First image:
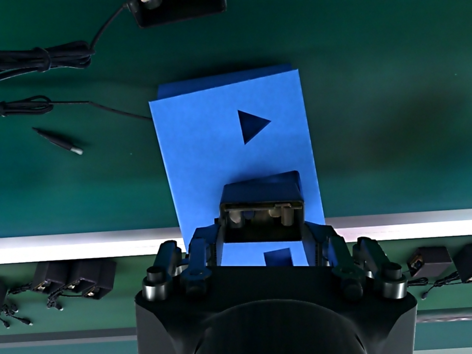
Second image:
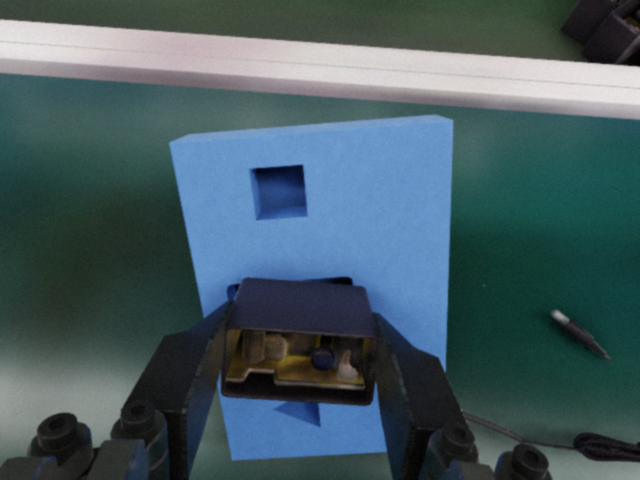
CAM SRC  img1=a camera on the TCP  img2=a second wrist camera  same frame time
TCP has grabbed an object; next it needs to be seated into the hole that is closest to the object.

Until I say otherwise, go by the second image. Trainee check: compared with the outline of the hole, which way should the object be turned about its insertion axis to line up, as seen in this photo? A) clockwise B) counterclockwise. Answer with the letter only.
B
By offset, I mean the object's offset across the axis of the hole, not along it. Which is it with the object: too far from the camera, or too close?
Too close to the camera, 2.4 mm.
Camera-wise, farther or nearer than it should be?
Nearer
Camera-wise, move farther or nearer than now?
Farther
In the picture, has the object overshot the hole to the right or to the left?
It has overshot to the right.
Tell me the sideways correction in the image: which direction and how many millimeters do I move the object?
Left, 3.9 mm
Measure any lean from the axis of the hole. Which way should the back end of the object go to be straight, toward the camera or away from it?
Away from the camera, by 4°.
